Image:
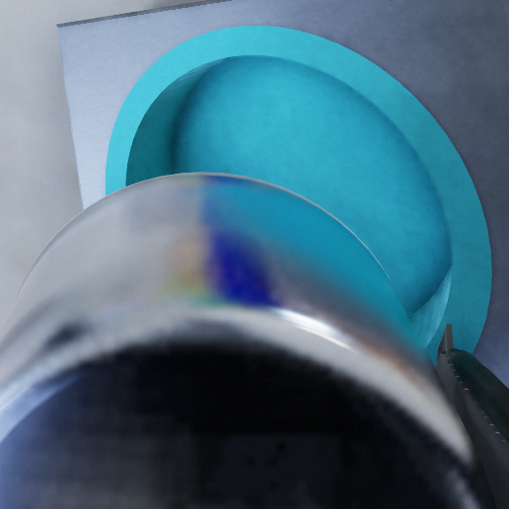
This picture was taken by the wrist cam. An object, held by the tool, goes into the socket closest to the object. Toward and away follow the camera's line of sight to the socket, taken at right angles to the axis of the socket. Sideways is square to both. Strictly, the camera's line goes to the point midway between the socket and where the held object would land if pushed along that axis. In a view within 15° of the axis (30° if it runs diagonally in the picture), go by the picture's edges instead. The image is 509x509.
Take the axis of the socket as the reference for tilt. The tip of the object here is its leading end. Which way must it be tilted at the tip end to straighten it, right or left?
right
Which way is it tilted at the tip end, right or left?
left
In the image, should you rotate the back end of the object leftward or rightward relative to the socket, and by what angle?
Leftward, 23°
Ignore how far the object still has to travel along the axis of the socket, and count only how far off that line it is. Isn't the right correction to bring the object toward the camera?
Yes
